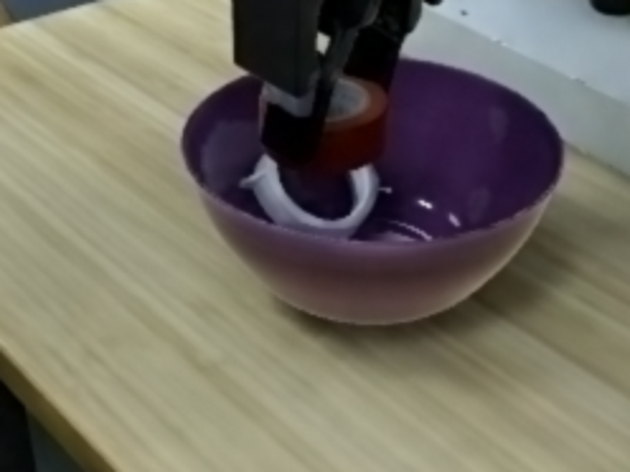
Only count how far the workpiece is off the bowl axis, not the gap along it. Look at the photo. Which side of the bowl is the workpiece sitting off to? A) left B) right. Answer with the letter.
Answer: A
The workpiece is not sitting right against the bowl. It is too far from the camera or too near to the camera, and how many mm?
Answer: Too near to the camera, by 9.8 mm.
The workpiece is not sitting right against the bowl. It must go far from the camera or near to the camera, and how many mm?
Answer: Far from the camera, by 9.8 mm.
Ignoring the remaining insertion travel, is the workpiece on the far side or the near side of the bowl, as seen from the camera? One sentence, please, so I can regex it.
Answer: It is on the near side.
